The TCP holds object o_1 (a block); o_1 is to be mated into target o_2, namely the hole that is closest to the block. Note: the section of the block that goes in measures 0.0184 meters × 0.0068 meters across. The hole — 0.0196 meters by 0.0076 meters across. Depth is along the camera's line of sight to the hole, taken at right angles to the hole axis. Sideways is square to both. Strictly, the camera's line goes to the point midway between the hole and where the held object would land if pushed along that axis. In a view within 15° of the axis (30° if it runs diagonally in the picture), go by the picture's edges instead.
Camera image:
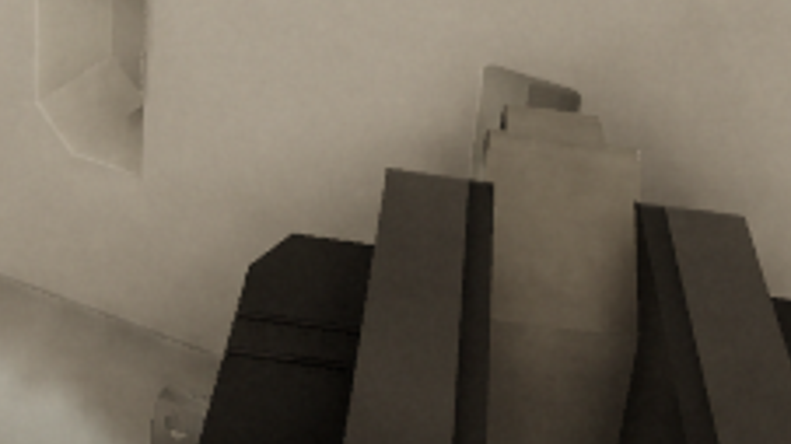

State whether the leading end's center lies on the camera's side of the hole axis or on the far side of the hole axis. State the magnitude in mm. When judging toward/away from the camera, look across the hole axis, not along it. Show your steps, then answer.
Leading end at (532, 231), hole at (515, 195)
Gap along the axis ≈ 5.9 mm
Pushed straight in, it lands at (564, 195)
Its miss has a component of 32.4 px towards the camera
Scale that way ≈ 11.14 px/mm
Offset = 32.4 / 11.14 = 2.9 mm
Final answer: 2.9 mm to the camera's side
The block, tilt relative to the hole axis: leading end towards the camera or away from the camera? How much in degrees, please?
20° away
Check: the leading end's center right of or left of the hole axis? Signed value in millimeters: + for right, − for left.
2.7
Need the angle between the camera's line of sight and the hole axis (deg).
36
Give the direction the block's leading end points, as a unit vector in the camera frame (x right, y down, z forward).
[-0.02, -0.33, 0.94]
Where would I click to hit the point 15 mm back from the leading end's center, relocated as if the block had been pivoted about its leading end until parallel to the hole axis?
(440, 334)
